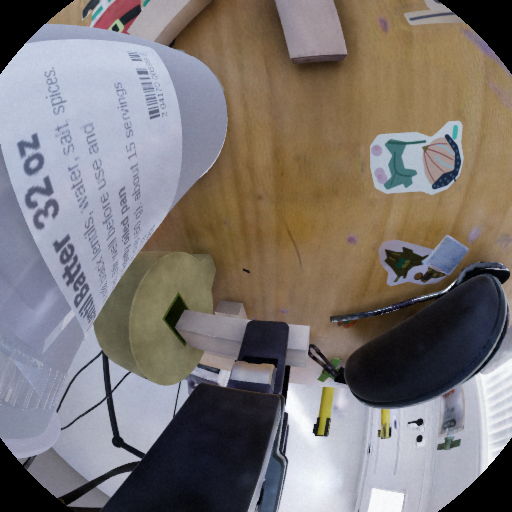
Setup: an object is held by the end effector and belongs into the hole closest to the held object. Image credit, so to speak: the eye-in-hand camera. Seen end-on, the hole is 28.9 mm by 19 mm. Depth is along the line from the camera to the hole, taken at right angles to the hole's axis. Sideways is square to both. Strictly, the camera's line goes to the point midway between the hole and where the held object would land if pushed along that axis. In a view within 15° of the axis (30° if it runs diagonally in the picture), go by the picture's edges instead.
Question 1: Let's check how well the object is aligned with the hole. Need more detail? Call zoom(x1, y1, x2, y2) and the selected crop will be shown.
zoom(110, 200, 320, 410)
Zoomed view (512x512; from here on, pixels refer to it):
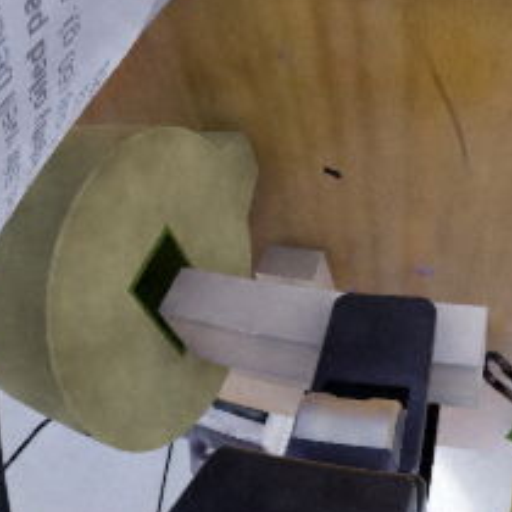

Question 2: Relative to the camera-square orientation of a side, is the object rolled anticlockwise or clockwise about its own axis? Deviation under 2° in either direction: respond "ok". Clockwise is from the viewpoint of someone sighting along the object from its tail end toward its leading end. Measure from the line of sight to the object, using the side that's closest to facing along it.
clockwise

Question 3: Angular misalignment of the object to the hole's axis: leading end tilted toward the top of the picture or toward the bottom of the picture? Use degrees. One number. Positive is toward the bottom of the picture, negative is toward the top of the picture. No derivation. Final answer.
-0.6

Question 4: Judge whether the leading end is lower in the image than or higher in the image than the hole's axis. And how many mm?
5 mm lower

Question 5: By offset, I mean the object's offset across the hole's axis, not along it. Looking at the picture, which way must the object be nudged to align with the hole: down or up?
Up

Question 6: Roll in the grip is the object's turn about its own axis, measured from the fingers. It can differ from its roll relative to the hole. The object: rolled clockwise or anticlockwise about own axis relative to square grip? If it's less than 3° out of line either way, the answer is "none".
none

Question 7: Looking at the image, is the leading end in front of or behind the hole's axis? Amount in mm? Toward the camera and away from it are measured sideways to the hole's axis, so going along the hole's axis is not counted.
4 mm behind

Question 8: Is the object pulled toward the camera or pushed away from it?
pushed
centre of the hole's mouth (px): (174, 294)
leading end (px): (188, 314)
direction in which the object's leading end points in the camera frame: [-0.95, -0.03, 0.30]
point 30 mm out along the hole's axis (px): (275, 313)
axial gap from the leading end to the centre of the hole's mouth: 3 mm
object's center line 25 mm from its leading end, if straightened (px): (271, 331)
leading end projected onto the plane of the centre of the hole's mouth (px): (179, 312)
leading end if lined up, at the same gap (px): (183, 296)
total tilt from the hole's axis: 0.6°
